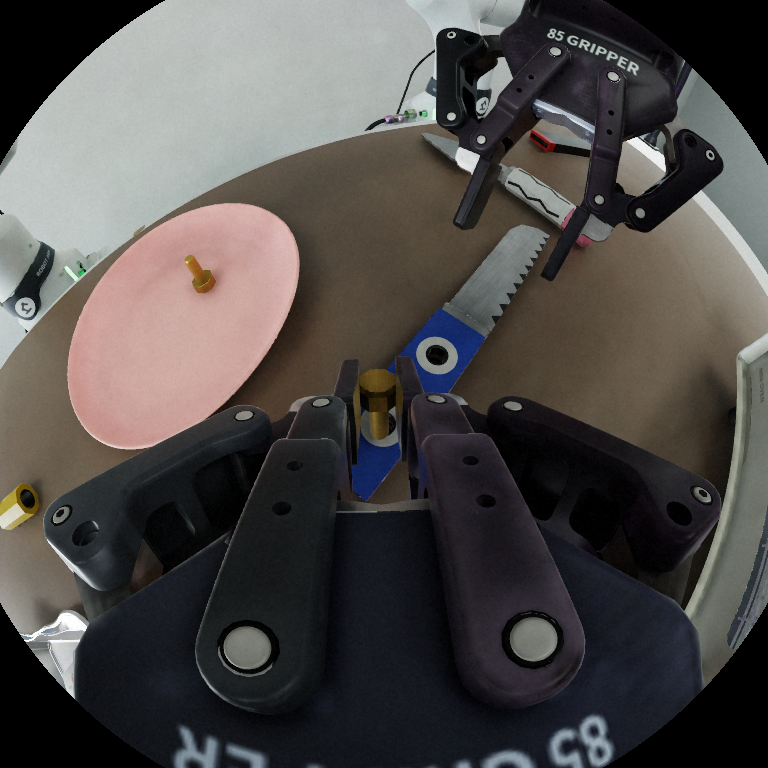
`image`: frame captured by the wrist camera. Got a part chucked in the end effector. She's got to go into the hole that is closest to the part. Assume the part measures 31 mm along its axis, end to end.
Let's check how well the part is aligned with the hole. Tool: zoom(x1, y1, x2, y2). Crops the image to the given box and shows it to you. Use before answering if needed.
zoom(340, 380, 440, 480)
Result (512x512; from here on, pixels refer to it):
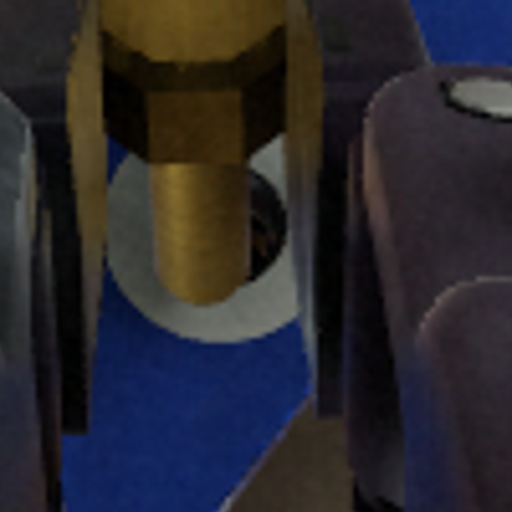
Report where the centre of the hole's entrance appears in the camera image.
[220, 224]
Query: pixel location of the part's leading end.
[203, 279]
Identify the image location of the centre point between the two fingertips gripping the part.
[192, 11]
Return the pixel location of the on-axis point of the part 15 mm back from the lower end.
[198, 155]
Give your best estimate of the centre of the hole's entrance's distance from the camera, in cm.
13.7 cm
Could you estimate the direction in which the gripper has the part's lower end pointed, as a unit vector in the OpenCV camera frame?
[0.02, 0.76, 0.64]
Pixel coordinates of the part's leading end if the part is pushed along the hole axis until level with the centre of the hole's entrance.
[203, 285]
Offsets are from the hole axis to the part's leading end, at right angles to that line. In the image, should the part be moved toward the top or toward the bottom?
Top
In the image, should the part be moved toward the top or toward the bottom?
Top
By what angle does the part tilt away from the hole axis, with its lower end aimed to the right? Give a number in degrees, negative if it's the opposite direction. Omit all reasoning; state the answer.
2
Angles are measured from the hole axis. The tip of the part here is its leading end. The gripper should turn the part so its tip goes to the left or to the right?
So the tip goes to the left.
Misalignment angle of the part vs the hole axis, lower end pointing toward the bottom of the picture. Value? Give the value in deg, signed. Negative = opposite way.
28
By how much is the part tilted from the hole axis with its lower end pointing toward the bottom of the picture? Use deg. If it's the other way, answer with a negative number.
28
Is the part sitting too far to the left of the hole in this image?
Yes
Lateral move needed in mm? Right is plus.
1.5 mm
